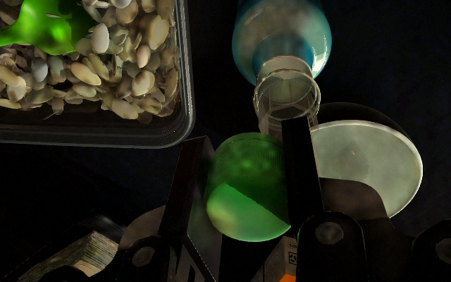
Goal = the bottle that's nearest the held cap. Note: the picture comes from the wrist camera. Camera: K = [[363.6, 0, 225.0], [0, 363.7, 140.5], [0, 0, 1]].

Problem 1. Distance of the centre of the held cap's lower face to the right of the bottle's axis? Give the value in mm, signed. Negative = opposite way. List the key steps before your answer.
Leading end at (253, 167), bottle at (288, 127)
Gap along the axis ≈ 20.7 mm
Pushed straight on, it lands at (254, 126)
Its miss has a component of 34.3 px to the left
Scale that way ≈ 2.93 px/mm
Offset = 34.3 / 2.93 = 11.7 mm
Answer: -11.7
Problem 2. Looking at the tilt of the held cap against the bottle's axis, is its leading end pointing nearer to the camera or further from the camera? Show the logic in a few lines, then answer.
If it were straight, the held cap would be seen about 42° from end-on
It's seen about 38° from end-on
Its tail end leans 42 - 38 = 4° nearer to the camera, so its leading end points further from the camera
Answer: Further
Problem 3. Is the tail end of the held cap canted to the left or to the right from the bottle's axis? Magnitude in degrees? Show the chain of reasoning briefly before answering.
Leading end at (253, 167)
10 mm back along its center line: (251, 188)
If it were straight, that would be at (252, 191)
The difference has a component of 0.6 px to the left
At about 3.59 px/mm, that's 0.6 / 3.59 = 0.2 mm
Its tail end leans asin(0.2 / 10) = 1° that way, so its leading end points to the right
Answer: 1° left
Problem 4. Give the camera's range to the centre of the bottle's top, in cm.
12.7 cm
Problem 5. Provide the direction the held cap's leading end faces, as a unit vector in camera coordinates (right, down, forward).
[0.10, -0.55, 0.83]
